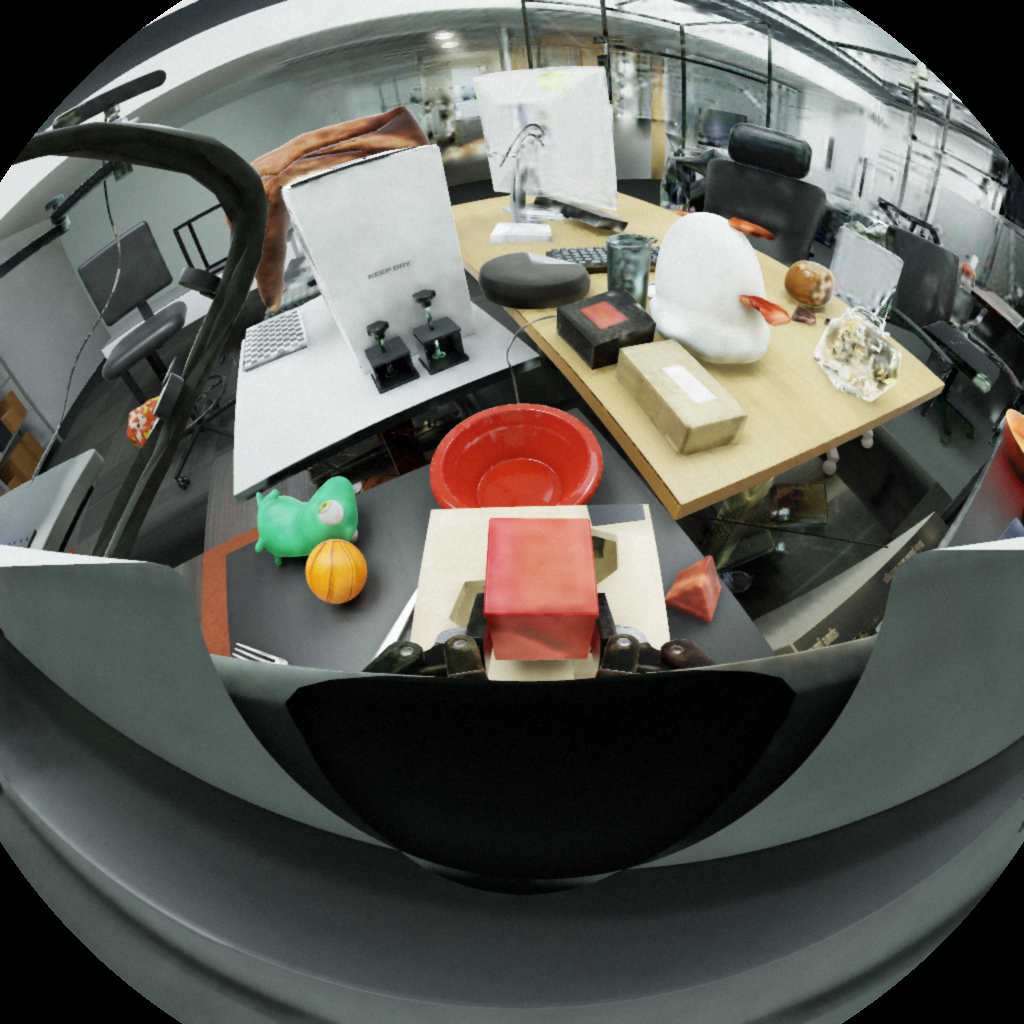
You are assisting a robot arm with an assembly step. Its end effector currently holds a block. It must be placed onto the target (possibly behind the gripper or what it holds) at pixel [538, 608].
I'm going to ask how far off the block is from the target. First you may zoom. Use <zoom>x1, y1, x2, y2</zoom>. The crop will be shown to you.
<zoom>330, 420, 790, 880</zoom>
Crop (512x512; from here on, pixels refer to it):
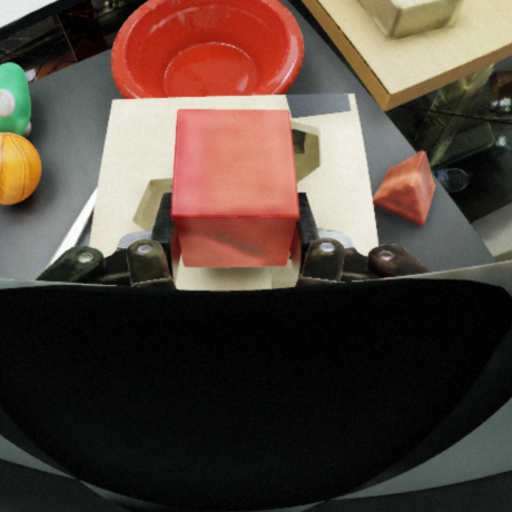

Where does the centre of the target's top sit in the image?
(232, 209)

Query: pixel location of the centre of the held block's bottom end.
(234, 219)

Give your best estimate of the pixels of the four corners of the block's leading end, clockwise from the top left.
(187, 175), (281, 171), (287, 266), (183, 269)

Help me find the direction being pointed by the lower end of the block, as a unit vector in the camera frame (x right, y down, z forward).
[0.09, 0.61, 0.79]

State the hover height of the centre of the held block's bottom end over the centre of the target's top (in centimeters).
1.5 cm

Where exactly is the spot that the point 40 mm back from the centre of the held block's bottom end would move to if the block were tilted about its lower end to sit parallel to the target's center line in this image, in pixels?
(230, 179)

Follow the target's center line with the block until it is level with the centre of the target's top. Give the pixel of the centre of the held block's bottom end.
(235, 230)

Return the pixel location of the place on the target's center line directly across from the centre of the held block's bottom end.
(230, 197)

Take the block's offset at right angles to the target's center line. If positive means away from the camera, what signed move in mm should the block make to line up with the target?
+11 mm

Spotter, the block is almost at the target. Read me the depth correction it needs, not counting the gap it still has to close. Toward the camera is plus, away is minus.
-11 mm

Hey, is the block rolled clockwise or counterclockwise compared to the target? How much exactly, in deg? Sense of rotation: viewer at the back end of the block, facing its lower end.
counterclockwise, 1°

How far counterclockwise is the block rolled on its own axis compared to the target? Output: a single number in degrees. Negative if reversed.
1

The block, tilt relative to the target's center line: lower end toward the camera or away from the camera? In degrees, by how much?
toward, 1°

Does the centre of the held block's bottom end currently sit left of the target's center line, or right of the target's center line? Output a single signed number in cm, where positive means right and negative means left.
0.1

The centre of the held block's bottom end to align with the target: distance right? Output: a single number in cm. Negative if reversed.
-0.1

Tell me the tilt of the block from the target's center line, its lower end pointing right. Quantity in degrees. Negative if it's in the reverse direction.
0
